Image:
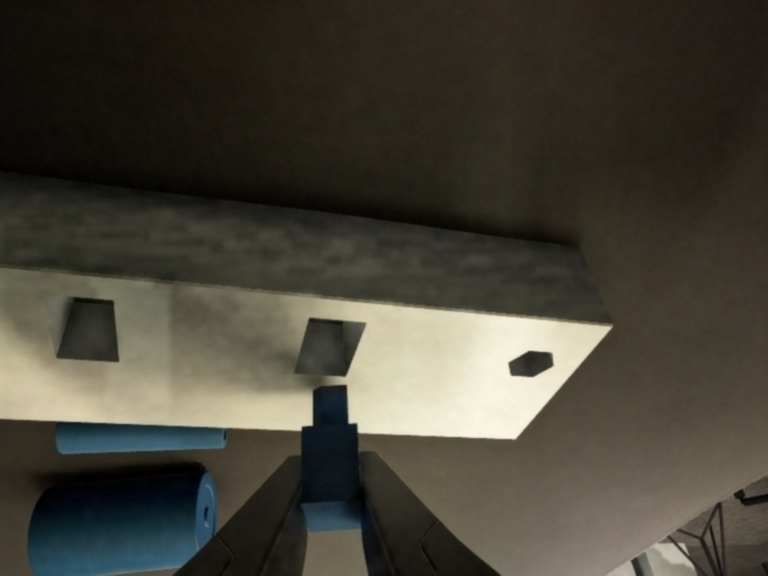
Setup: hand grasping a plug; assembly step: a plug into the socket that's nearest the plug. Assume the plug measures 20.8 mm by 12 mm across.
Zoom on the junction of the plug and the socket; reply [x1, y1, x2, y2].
[210, 240, 530, 560]
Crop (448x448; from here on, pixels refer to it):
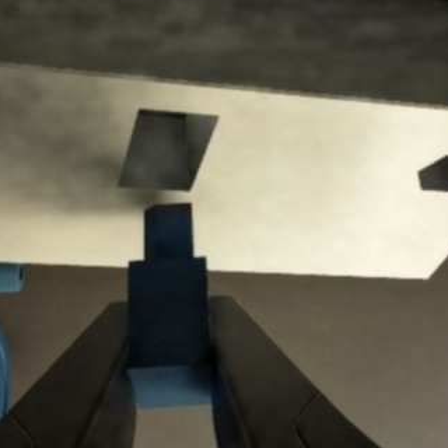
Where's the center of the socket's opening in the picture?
(166, 152)
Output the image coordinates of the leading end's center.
(170, 226)
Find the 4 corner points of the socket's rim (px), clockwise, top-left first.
(138, 108), (219, 115), (190, 191), (117, 186)
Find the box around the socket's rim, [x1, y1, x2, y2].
[117, 108, 219, 191]
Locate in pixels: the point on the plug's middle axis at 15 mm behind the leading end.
(171, 311)
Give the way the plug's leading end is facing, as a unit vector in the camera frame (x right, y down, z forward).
[-0.07, -0.80, 0.59]
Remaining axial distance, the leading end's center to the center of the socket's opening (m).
0.0062 m
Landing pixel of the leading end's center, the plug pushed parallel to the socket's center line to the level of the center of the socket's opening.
(168, 195)
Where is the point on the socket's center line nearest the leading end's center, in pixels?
(167, 184)
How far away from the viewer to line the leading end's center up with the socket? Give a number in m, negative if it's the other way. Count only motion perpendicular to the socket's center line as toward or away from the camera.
-0.0128
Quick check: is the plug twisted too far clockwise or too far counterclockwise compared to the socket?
counterclockwise
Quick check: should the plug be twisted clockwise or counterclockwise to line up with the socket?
clockwise
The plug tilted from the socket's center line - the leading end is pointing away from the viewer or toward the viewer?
toward
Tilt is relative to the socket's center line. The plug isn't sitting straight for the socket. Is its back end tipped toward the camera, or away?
Away
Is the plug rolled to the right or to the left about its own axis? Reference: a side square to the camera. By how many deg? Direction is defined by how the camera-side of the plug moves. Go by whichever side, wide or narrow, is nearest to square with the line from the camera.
3 degrees left
